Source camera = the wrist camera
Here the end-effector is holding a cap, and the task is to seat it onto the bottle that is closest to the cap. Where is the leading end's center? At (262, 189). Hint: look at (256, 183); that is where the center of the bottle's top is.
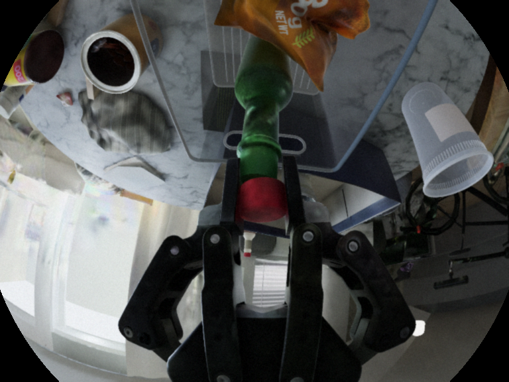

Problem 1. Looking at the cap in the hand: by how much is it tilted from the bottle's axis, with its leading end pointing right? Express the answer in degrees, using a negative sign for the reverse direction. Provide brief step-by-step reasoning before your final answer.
Leading end at (262, 189)
10 mm back along its center line: (263, 207)
If it were straight, that would be at (261, 208)
The difference has a component of 1.7 px right
At about 2.02 px/mm, that's 1.7 / 2.02 = 0.8 mm
Its rear end leans asin(0.8 / 10) = 5° that way, so its leading end points left
Answer: -5

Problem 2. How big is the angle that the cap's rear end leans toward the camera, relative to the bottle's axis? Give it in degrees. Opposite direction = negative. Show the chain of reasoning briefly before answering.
Leading end at (262, 189)
10 mm back along its center line: (263, 207)
If it were straight, that would be at (261, 208)
The difference has a component of 0.7 px toward the camera
At about 0.68 px/mm, that's 0.7 / 0.68 = 1.0 mm
Its rear end leans asin(1.0 / 10) = 6° that way, so its leading end points away from the camera
Answer: 6
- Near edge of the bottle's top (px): (257, 173)
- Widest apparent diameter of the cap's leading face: 46 px
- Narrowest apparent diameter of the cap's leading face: 23 px
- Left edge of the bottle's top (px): (236, 182)
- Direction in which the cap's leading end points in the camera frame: [-0.01, -0.86, 0.50]
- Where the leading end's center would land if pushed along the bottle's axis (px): (262, 184)
